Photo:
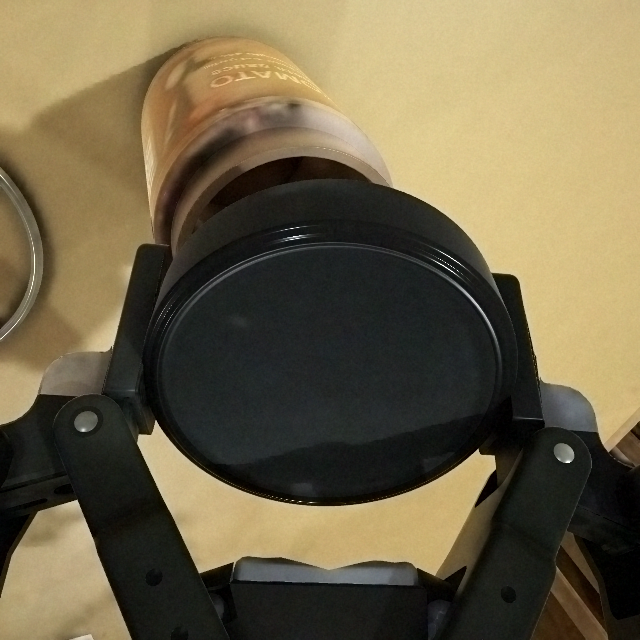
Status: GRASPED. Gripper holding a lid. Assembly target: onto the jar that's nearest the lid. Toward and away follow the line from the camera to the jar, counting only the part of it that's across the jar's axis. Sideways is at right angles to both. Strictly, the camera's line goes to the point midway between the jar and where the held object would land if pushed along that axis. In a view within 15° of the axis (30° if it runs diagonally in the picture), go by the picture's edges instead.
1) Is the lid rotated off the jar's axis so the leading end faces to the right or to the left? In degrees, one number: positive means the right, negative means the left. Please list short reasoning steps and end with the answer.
Leading end at (328,337)
10 mm back along its center line: (329,366)
If it were straight, that would be at (341,365)
The difference has a component of 11.6 px to the left
At about 4.84 px/mm, that's 11.6 / 4.84 = 2.4 mm
Its back end leans asin(2.4 / 10) = 14° that way, so its leading end points to the right
So: 14
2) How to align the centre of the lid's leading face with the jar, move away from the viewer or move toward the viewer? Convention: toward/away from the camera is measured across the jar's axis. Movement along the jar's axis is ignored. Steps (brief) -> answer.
Leading end at (328,337), jar at (295,261)
Gap along the axis ≈ 42.5 mm
Pushed straight on, it lands at (285,247)
Its miss has a component of 17.0 px toward the viewer
Scale that way ≈ 3.1 px/mm
Offset = 17.0 / 3.1 = 5.5 mm
So: away
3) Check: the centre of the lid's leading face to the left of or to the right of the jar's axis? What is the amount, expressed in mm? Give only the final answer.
0.9 mm left
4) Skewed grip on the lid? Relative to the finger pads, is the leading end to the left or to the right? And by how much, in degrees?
0°
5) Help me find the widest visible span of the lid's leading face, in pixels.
341
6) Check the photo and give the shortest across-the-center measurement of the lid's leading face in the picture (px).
273
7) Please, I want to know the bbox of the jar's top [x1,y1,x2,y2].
[175, 145, 406, 356]
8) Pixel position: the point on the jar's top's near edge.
(246,157)
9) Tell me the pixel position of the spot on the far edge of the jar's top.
(334,343)
